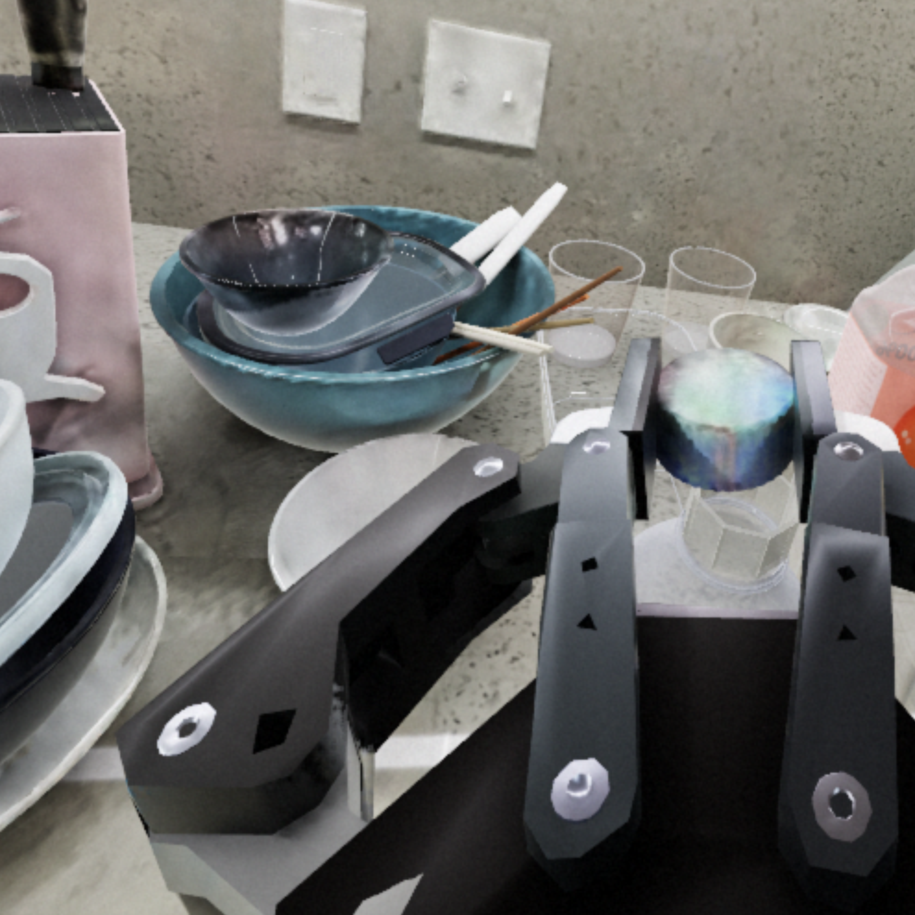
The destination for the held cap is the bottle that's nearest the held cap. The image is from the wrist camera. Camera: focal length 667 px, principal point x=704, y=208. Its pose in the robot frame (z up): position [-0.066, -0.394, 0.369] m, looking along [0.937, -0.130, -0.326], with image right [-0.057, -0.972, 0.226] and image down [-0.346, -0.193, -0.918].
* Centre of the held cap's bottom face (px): x=724, y=441
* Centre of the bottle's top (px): x=747, y=492
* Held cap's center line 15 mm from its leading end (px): x=724, y=387
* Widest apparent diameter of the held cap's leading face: 142 px
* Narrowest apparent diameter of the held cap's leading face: 94 px
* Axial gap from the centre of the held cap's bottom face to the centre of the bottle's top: 15.4 mm
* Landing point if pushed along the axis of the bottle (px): x=709, y=492
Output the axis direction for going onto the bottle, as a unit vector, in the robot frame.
[0.00, 0.00, -1.00]
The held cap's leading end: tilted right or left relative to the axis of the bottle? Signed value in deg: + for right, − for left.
13
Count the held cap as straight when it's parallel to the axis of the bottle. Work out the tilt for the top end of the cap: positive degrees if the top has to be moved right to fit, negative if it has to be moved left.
+13°
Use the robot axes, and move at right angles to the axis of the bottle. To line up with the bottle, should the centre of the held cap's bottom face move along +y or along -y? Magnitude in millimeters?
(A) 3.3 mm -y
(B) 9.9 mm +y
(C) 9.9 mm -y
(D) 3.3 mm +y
C
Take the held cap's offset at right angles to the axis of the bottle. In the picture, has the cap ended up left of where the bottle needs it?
Yes
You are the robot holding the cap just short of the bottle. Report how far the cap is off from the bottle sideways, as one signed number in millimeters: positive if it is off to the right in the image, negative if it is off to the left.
-8.9 mm
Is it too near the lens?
Yes
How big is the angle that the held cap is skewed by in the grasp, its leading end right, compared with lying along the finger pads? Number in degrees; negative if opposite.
-1
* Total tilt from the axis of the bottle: 13°
